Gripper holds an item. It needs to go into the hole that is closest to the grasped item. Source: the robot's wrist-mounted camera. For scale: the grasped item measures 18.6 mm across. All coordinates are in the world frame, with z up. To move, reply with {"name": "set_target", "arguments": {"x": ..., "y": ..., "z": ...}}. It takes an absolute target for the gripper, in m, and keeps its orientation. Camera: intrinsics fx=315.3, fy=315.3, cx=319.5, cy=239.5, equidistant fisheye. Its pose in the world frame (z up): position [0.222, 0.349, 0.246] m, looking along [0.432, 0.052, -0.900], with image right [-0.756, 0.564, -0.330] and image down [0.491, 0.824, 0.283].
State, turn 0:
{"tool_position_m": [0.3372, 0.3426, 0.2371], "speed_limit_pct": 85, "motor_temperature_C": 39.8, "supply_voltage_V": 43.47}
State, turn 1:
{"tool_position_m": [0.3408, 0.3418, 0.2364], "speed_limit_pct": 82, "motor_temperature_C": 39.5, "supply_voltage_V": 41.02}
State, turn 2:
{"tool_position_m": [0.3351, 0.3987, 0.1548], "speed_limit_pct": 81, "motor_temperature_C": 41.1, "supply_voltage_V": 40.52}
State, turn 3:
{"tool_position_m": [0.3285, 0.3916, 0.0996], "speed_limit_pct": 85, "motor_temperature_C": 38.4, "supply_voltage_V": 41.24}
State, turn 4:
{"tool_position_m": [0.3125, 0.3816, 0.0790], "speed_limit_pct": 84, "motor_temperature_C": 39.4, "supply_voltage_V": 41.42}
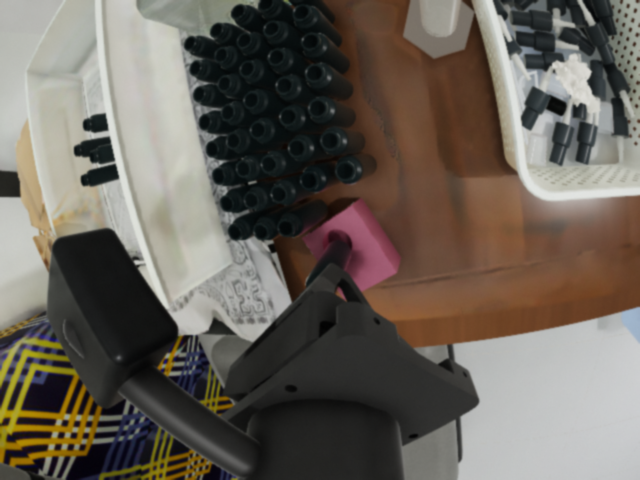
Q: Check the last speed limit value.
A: 84%
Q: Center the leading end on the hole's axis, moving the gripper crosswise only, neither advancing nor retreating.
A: {"name": "set_target", "arguments": {"x": 0.3124, "y": 0.3767, "z": 0.0790}}
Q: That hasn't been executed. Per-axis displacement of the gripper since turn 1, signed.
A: [-0.0283, 0.0398, -0.1574]
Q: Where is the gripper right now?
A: [0.3125, 0.3816, 0.0790]
